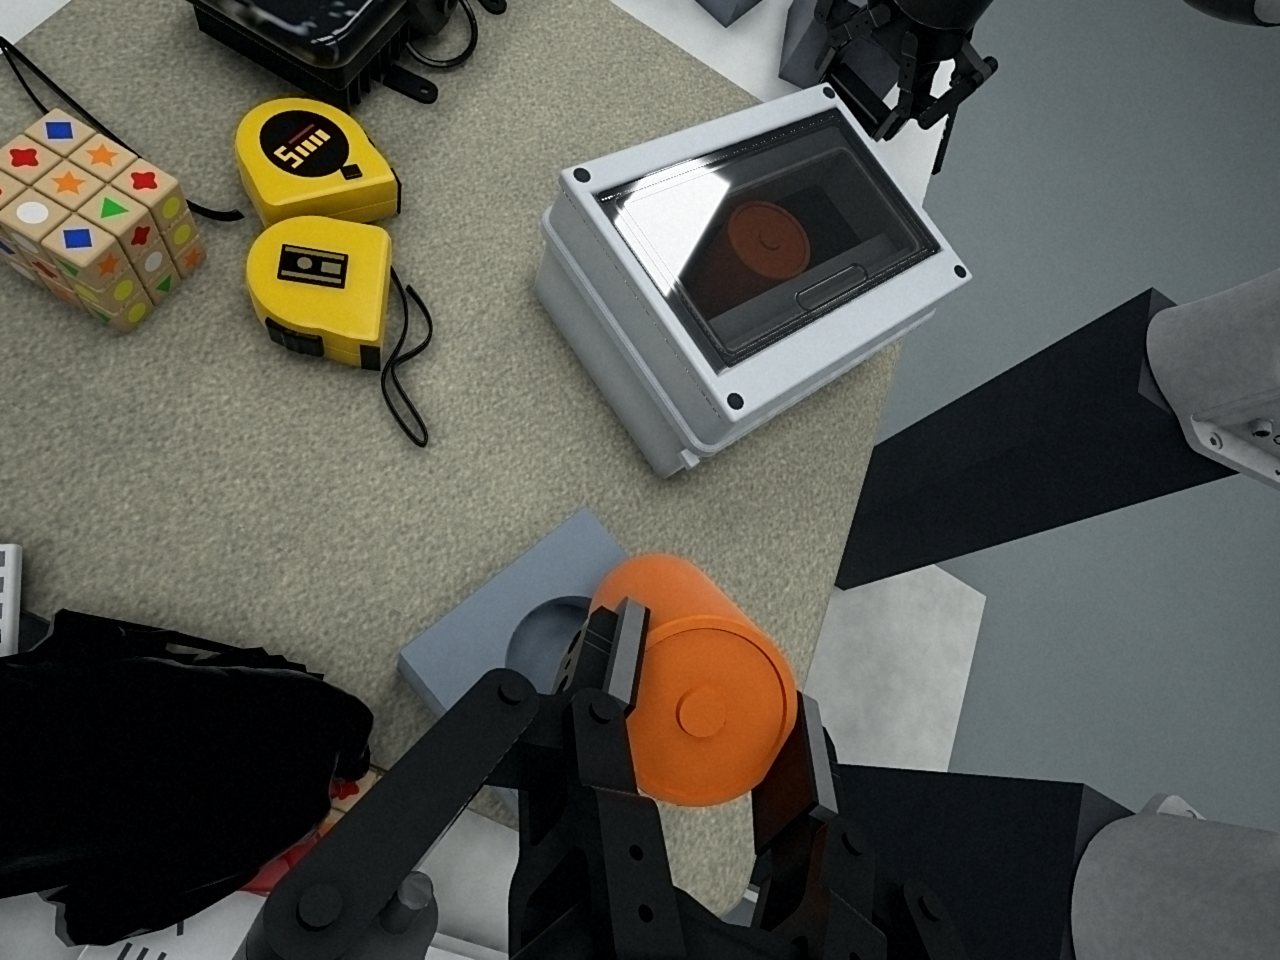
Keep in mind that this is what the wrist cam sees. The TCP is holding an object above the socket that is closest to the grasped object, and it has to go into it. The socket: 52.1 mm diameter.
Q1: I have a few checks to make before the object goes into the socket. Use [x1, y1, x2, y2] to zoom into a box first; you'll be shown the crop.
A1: [440, 430, 950, 940]
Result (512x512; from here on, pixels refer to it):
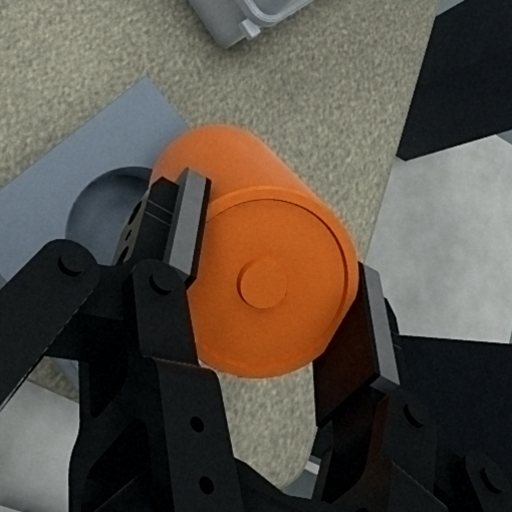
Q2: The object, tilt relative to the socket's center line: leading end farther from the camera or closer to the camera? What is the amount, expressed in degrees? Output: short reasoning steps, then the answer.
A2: Leading end at (216, 191)
50 mm back along its center line: (241, 240)
If it were straight, that would be at (275, 168)
The difference has a component of 49.1 px closer to the camera
At about 3.15 px/mm, that's 49.1 / 3.15 = 15.6 mm
Its tail end leans asin(15.6 / 50) = 18° that way, so its leading end points farther from the camera
So: 18° farther
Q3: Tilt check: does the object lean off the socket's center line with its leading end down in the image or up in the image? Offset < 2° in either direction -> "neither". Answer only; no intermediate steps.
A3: Up
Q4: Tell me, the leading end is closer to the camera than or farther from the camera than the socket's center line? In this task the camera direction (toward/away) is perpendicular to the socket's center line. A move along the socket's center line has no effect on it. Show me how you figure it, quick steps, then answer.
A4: Leading end at (216, 191), socket at (134, 235)
Gap along the axis ≈ 32.6 mm
Pushed straight in, it lands at (188, 202)
Its miss has a component of 60.9 px farther from the camera
Scale that way ≈ 2.48 px/mm
Offset = 60.9 / 2.48 = 24.6 mm
So: Farther
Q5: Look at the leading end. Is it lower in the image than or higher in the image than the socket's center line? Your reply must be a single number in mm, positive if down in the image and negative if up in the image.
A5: -4.7
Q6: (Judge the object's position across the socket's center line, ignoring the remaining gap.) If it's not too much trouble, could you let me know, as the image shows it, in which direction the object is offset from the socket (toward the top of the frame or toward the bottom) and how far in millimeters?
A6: Toward the top of the frame, 4.7 mm
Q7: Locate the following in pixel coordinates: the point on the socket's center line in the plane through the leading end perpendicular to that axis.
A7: (157, 227)
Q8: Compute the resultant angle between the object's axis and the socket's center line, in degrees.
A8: 26
